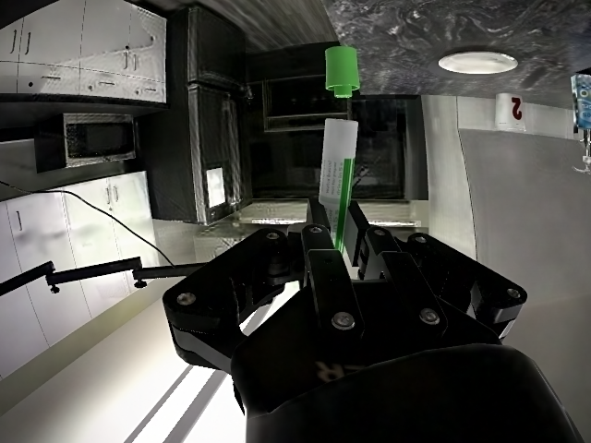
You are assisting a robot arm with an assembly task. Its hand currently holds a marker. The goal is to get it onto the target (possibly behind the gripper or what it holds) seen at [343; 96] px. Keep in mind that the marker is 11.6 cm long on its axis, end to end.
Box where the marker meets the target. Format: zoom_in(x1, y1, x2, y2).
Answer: zoom_in(280, 60, 410, 190)
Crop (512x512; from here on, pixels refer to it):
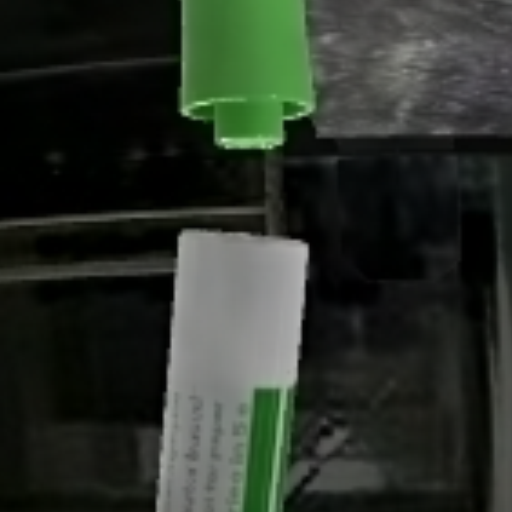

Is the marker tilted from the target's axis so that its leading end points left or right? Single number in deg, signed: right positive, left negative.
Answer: +6.7

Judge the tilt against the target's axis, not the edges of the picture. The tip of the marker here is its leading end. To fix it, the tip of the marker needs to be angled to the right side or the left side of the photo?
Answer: It needs to be angled to the left side.

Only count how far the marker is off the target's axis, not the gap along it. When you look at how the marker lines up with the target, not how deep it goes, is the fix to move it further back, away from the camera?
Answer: Yes

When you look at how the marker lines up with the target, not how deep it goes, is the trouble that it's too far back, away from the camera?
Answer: No

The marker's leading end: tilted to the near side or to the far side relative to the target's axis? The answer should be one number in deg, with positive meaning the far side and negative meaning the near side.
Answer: -6.4

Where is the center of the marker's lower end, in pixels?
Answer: (244, 235)

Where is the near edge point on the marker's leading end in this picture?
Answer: (243, 236)

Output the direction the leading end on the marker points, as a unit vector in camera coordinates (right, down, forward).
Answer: [0.06, -0.93, -0.36]

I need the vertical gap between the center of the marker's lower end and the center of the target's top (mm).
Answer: 13.8

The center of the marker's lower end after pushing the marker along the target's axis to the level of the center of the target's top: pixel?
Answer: (239, 132)

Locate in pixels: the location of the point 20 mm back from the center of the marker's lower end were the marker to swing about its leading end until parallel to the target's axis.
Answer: (249, 386)

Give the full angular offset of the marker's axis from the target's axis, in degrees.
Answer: 9.3
